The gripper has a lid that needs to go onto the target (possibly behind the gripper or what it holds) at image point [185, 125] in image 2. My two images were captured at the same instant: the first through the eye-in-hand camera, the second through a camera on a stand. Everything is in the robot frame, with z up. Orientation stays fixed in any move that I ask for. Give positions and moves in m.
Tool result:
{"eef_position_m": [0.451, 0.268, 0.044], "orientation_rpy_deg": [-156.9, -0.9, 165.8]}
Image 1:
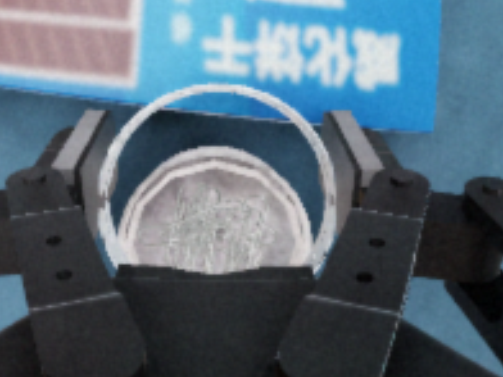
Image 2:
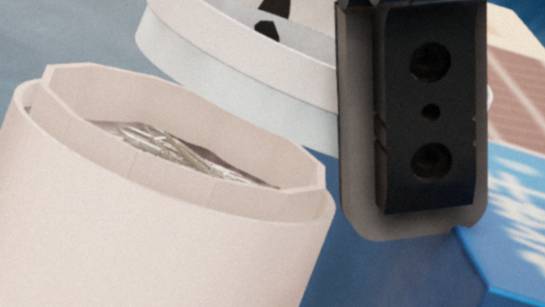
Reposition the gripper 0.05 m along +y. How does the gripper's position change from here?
[0.000, 0.050, 0.000]
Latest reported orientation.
[-156.9, -0.9, 165.8]
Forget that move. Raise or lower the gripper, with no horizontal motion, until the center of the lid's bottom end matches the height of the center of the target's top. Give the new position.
[0.451, 0.268, 0.034]
